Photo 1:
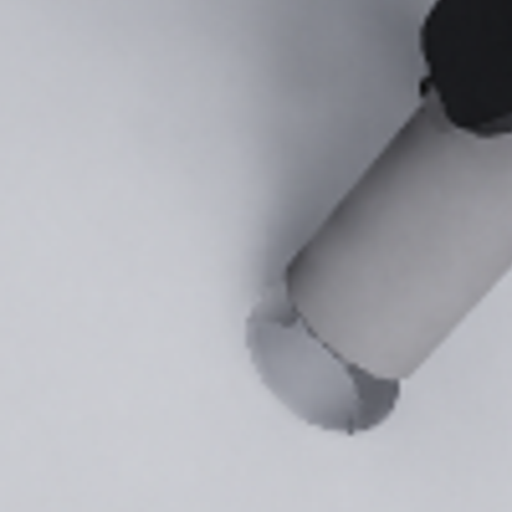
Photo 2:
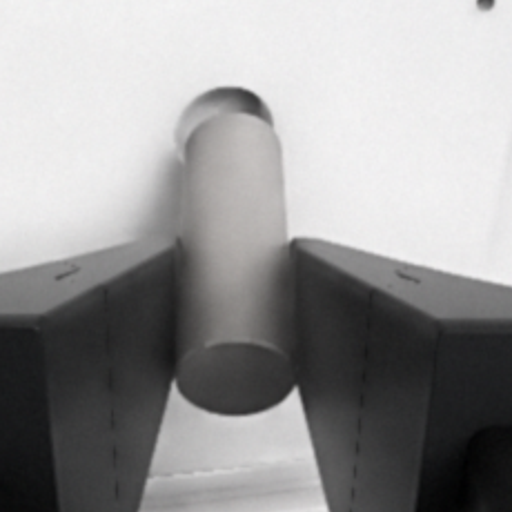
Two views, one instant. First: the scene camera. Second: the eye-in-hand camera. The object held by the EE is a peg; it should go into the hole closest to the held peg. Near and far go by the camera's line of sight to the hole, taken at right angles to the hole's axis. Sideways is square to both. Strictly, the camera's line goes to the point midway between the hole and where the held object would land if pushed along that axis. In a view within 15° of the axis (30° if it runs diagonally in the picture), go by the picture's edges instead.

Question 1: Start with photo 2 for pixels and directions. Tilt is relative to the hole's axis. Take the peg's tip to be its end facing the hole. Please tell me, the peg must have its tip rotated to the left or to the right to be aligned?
To the left.
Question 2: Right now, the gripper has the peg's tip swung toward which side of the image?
Right
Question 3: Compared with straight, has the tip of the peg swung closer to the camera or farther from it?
closer
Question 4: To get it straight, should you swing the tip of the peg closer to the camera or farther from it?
farther
